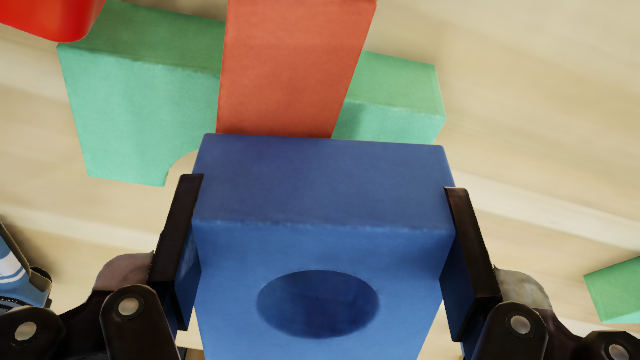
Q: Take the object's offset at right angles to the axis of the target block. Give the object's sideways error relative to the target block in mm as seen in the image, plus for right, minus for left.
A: +21 mm
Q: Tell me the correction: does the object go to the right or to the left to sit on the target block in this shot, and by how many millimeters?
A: To the left, 21 millimeters
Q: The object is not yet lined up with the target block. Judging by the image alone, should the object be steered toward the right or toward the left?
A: Toward the left
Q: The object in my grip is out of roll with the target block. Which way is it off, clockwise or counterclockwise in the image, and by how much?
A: Counterclockwise, by 8°.
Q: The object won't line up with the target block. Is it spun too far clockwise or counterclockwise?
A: It's spun 8° too far counterclockwise.
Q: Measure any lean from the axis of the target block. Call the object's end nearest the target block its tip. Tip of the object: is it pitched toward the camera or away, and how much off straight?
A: Away, 7°
